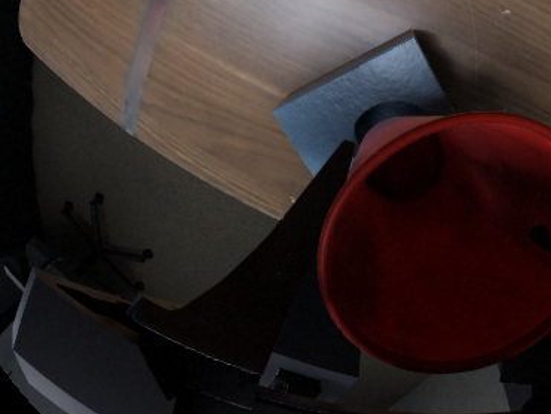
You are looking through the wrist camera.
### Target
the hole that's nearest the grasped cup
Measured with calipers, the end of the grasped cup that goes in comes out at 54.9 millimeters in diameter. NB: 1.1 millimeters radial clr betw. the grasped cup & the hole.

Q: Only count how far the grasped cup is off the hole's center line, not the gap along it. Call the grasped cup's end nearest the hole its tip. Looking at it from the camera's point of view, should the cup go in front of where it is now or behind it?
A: front

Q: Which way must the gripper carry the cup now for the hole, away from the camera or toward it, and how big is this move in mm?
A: Toward the camera, 4.2 mm.

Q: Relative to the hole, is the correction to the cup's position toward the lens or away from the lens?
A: Toward the lens

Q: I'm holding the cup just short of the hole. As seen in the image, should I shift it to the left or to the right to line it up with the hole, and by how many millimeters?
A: To the left, 2.7 mm

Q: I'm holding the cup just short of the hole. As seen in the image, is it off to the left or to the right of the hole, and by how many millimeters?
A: To the right, 2.7 mm

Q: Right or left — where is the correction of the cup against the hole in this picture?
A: Left

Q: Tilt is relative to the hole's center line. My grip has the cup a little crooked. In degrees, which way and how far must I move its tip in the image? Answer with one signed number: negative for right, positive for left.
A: -7°

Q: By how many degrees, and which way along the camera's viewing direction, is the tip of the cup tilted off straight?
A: 15° away from the camera

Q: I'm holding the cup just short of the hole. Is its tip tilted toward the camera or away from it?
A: Away from the camera.

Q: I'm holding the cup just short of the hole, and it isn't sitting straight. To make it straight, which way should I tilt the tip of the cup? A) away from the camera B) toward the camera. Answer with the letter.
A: B
